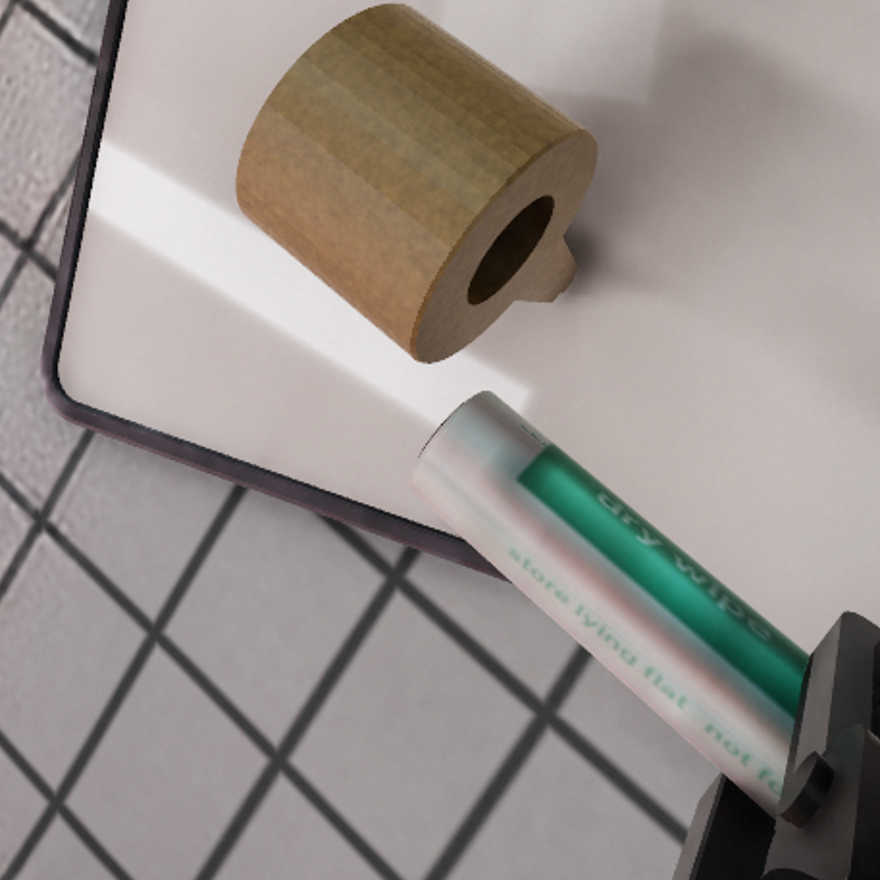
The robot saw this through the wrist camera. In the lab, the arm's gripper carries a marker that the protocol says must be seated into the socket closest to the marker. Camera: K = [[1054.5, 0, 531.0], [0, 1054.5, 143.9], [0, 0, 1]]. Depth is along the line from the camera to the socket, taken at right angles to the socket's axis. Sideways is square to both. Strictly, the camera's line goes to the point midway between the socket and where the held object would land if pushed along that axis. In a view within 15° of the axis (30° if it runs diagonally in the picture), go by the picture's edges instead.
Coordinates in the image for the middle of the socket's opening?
(511, 250)
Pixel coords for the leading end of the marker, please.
(445, 434)
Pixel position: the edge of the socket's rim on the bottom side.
(469, 303)
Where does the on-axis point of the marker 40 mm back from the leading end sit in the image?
(716, 669)
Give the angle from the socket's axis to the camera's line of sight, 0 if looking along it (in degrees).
74°
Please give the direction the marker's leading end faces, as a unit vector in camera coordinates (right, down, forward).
[-0.77, -0.56, 0.31]
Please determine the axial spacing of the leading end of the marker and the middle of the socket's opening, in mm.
11.7 mm
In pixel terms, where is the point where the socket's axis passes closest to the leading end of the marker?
(577, 300)
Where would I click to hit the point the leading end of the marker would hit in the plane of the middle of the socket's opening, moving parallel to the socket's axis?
(375, 374)
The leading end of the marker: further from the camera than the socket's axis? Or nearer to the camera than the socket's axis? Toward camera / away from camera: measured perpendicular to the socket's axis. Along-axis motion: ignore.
Nearer
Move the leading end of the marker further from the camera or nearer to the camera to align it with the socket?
Further
